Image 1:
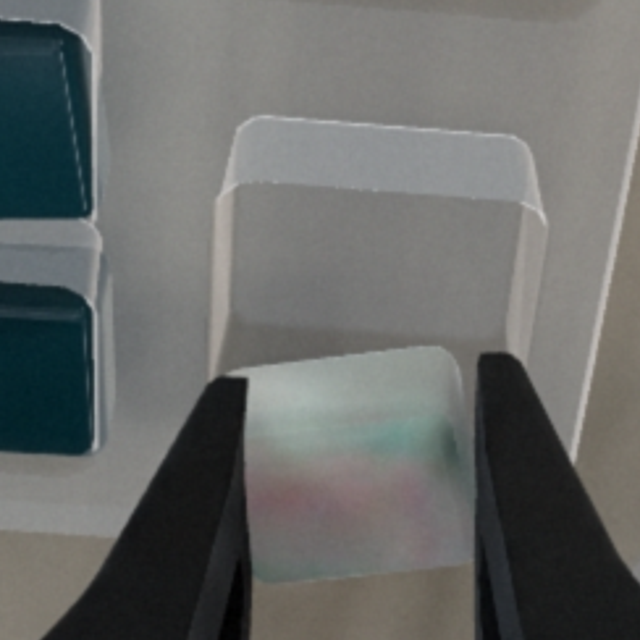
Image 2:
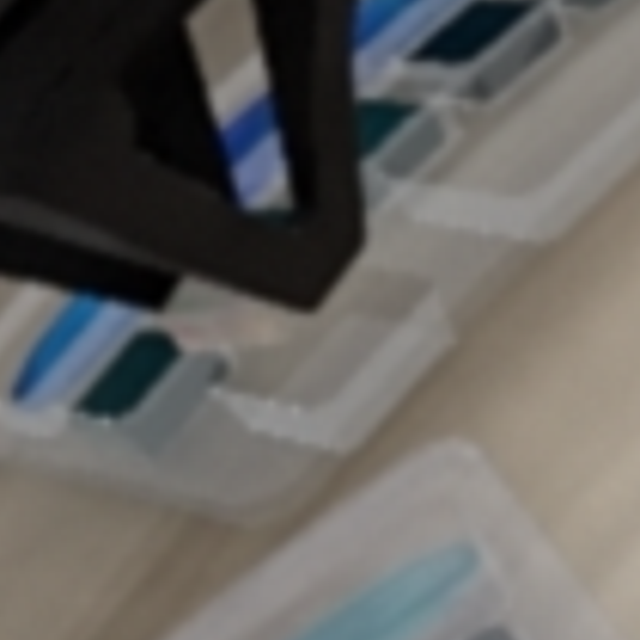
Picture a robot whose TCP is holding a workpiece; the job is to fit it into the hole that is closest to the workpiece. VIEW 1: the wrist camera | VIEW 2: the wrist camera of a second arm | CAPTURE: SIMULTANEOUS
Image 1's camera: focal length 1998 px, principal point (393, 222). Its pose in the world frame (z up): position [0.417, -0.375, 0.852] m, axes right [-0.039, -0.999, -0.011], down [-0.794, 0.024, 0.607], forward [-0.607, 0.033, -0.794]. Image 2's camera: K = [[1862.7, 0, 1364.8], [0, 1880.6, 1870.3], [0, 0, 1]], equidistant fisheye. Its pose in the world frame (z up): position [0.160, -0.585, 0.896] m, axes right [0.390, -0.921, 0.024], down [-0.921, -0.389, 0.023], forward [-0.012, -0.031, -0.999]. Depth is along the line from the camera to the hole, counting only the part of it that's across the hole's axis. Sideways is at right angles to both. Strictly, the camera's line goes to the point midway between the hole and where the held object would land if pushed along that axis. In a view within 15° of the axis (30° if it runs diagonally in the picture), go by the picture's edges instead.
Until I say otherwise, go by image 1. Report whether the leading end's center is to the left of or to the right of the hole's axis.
left
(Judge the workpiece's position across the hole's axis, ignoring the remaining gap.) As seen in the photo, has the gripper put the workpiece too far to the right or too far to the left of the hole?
It has put it too far to the left.
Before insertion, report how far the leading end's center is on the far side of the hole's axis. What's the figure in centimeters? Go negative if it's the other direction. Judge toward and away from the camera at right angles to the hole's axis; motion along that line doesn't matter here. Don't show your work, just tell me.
0.37
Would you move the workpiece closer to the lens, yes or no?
Yes
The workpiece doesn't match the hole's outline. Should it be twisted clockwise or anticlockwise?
clockwise
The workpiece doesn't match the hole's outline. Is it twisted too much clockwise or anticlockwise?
anticlockwise
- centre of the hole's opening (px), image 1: (372, 315)
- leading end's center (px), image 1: (351, 426)
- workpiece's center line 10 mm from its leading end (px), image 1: (348, 510)
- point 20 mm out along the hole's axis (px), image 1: (367, 472)
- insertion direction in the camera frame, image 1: [0.01, -0.61, 0.79]
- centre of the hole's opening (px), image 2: (317, 332)
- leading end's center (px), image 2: (265, 305)
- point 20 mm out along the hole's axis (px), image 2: (262, 248)
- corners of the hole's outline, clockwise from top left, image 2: (317, 258), (441, 281), (319, 413), (200, 385)
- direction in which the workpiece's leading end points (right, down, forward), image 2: [-0.03, -0.03, 1.00]
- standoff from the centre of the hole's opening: 1.07 cm
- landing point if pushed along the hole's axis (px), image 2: (295, 348)
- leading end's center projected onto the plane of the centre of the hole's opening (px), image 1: (354, 345)
